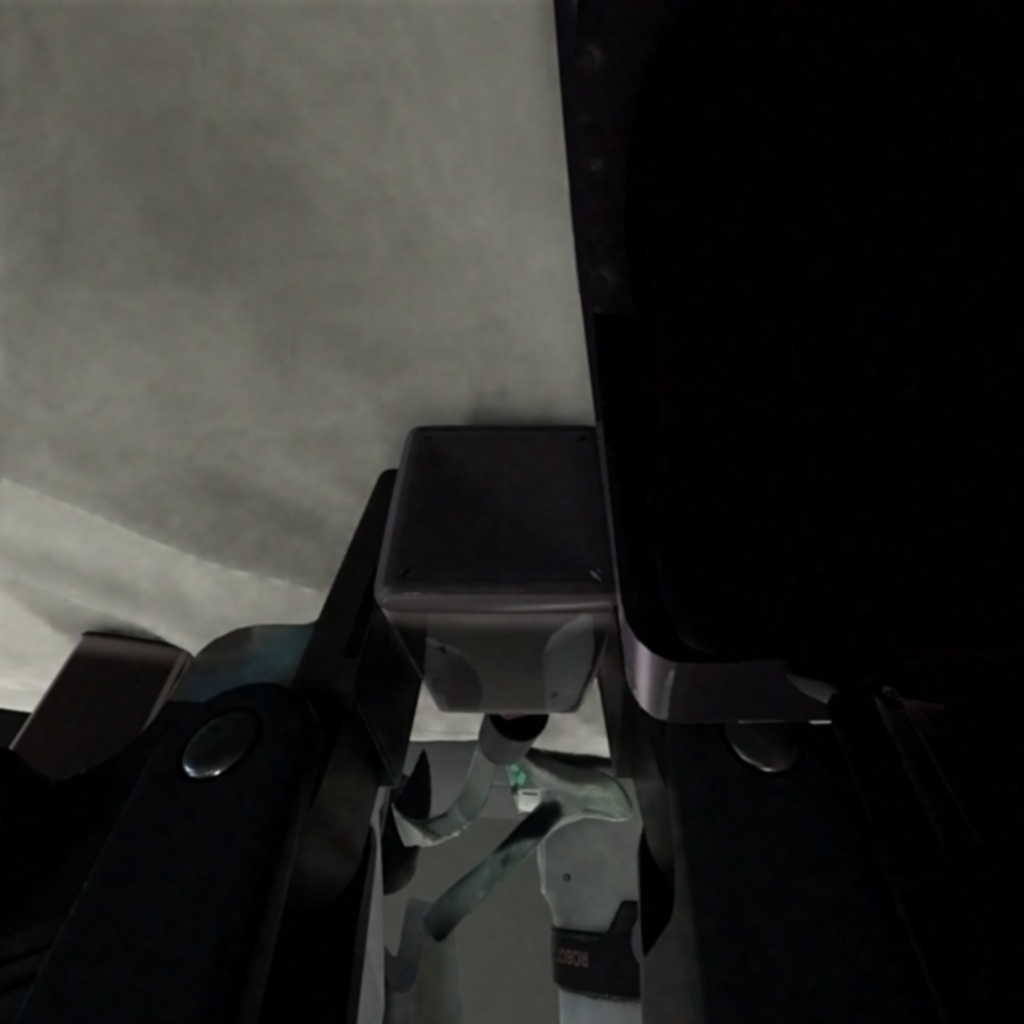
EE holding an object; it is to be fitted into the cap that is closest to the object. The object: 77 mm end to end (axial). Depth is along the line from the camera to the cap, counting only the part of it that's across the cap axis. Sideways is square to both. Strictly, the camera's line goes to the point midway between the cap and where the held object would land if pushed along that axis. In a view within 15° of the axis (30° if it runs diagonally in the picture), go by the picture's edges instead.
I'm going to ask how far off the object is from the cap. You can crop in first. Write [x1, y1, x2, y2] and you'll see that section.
[430, 600, 590, 760]
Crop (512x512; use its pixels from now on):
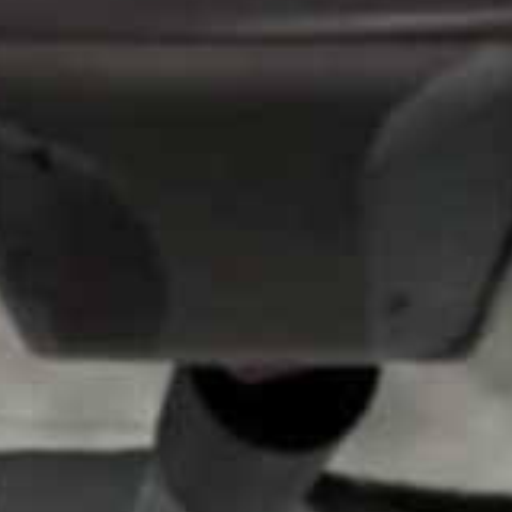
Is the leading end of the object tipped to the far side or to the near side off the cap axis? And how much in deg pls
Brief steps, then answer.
Leading end at [260, 296]
30 mm back along its center line: [255, 153]
If it were straight, that would be at [327, 146]
The difference has a component of 38.0 px to the near side
At about 15.24 px/mm, that's 38.0 / 15.24 = 2.5 mm
Its rear end leans asin(2.5 / 30) = 5° that way, so its leading end points to the far side
Answer: 5 degrees to the far side
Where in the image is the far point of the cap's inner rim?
[320, 271]
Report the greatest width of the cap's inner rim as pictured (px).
178
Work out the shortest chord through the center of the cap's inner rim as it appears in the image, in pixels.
164
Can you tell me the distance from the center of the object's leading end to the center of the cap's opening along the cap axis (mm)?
13.0
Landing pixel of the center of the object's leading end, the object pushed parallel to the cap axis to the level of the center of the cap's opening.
[239, 343]
